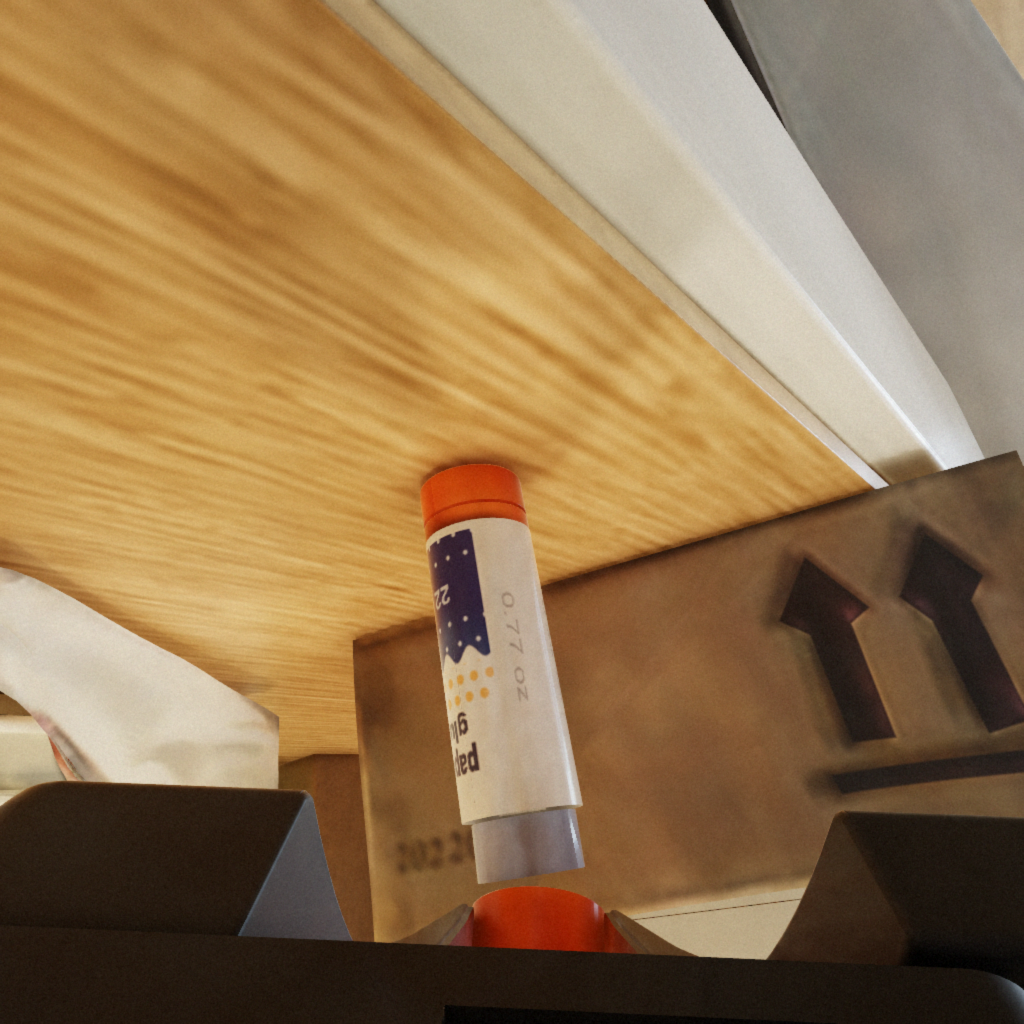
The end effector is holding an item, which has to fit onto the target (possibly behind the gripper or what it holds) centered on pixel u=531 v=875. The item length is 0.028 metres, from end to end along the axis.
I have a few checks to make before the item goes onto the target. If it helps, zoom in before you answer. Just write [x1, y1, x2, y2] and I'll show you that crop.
[420, 780, 630, 990]
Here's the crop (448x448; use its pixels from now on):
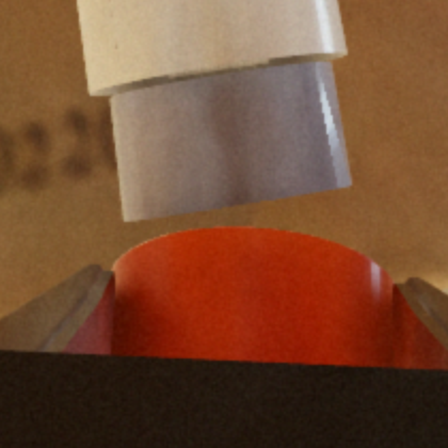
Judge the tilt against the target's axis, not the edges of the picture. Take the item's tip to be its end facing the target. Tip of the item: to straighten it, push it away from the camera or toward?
Toward
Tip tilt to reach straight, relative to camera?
25° toward the camera.
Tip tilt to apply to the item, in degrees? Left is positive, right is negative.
+11°
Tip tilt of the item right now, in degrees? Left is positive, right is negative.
-11°
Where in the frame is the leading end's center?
(253, 289)
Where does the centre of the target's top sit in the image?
(238, 203)
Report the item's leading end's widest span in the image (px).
290
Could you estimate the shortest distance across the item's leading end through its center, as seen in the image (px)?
120
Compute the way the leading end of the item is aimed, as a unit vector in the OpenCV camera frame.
[0.06, -0.65, 0.76]
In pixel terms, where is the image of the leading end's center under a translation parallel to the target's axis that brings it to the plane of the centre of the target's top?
(240, 203)
